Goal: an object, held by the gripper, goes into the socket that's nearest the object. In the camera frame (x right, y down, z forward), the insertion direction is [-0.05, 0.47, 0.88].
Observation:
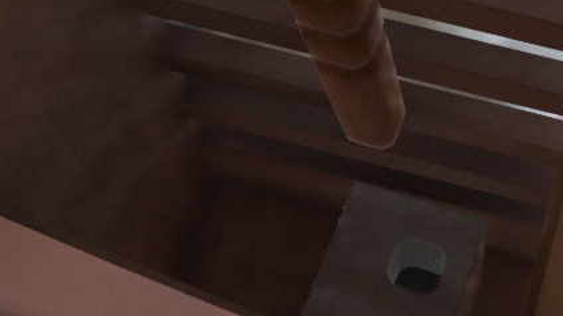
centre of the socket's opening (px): (416, 264)
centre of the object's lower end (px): (374, 121)
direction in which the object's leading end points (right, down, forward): [0.00, 0.33, 0.94]
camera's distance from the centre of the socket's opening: 17.8 cm
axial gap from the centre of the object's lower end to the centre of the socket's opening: 33.0 mm
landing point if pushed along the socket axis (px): (384, 218)
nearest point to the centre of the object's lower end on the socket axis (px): (412, 174)

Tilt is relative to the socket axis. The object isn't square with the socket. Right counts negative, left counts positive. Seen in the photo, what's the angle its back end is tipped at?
4°

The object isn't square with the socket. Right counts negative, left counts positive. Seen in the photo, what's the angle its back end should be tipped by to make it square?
-4°

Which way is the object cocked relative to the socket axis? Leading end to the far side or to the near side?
far side

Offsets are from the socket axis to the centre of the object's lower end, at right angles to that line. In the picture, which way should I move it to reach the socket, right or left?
right

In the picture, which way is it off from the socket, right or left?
left

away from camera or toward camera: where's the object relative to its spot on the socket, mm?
away from camera, 7.7 mm
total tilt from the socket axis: 9°
